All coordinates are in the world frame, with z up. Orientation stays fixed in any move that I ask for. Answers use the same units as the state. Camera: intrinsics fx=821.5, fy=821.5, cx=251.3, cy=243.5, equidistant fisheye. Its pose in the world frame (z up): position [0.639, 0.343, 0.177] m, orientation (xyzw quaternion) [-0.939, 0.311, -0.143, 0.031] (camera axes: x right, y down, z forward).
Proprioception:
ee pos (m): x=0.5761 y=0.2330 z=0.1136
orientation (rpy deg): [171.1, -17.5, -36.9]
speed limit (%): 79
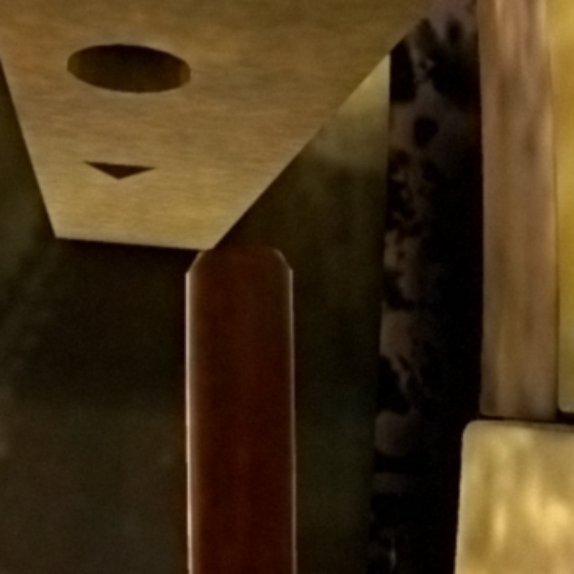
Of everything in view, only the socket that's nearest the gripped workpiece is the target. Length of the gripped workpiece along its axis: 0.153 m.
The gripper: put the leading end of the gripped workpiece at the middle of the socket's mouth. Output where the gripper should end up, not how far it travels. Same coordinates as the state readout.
x=0.5796 y=0.2527 z=0.1076
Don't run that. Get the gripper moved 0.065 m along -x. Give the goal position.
x=0.5111 y=0.2330 z=0.1136
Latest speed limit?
79%
